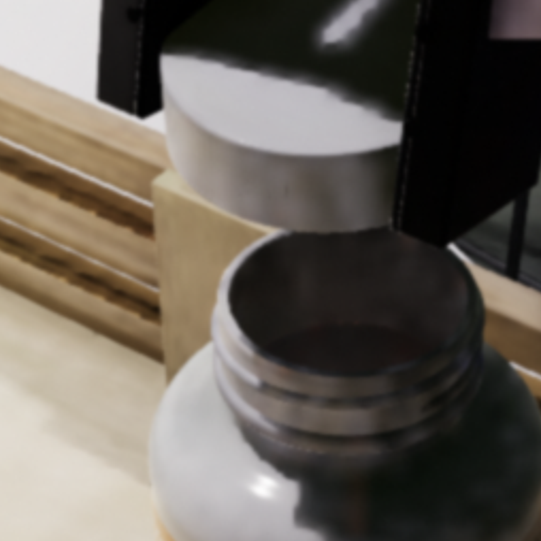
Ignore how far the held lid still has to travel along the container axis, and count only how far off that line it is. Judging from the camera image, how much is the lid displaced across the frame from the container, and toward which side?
1.8 mm toward the left
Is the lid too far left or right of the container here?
left
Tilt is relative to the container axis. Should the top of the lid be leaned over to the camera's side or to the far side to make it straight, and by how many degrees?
To the far side, 4 degrees.
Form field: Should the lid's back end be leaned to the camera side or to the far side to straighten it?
The back end should be leaned 4° to the far side.
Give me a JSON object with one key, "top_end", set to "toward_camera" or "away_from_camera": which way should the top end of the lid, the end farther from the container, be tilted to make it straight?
{"top_end": "away_from_camera"}
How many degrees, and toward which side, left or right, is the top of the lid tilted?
2 degrees, left
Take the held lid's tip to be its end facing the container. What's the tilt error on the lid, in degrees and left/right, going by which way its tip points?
2° right
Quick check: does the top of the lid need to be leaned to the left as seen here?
No.
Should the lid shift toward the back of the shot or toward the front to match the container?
Toward the back
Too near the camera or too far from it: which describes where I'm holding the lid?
Too near the camera.
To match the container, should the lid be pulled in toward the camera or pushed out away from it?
Pushed out
